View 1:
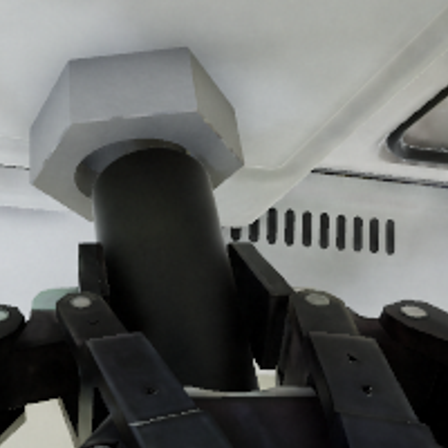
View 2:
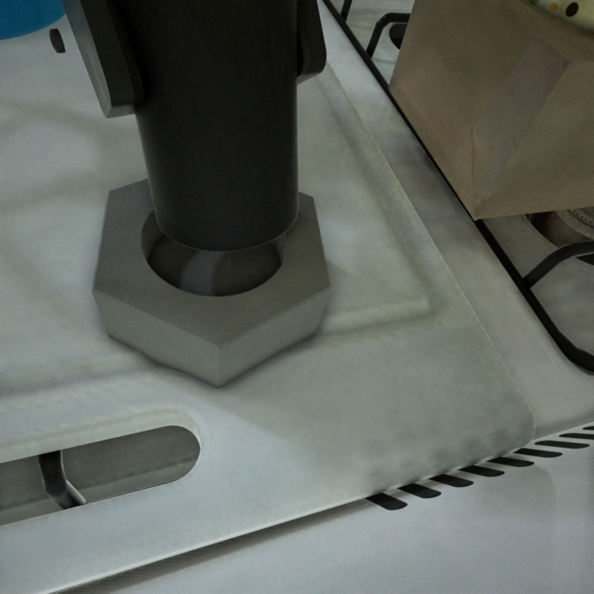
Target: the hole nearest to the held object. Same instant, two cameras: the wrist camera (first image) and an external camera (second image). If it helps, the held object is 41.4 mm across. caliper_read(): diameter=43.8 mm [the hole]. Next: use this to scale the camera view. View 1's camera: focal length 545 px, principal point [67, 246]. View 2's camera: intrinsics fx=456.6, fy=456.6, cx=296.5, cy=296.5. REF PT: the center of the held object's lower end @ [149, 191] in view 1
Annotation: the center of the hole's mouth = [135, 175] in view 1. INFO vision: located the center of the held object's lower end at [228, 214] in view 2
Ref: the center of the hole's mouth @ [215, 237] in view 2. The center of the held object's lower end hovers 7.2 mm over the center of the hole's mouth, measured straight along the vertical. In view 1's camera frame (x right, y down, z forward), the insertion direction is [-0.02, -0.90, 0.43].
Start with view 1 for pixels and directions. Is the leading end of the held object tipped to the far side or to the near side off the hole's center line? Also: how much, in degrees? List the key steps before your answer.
If it were straight, the held object would be seen about 59° from end-on
It's seen about 44° from end-on
Its back end leans 59 - 44 = 15° to the near side, so its leading end points to the far side
Answer: 15° to the far side
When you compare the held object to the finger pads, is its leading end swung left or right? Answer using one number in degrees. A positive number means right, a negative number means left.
0
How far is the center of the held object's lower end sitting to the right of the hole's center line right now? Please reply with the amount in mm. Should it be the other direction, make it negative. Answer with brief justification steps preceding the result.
Leading end at [149, 191], hole at [135, 175]
Gap along the axis ≈ 7.2 mm
Pushed straight in, it lands at [148, 174]
Its miss has a component of 13.1 px right
Scale that way ≈ 2.84 px/mm
Offset = 13.1 / 2.84 = 4.6 mm
Answer: 4.6
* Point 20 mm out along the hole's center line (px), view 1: [139, 225]
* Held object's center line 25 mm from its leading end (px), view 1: [158, 245]
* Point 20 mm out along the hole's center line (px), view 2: [216, 186]
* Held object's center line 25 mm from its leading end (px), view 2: [219, 130]
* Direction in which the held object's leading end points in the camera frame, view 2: [0.00, 0.75, 0.66]
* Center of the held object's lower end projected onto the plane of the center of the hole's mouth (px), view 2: [228, 231]
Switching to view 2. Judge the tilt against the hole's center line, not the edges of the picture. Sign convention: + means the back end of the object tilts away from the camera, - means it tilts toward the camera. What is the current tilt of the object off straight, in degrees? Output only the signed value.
+14
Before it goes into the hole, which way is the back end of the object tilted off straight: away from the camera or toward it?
The back end is tilted 14° away from the camera.
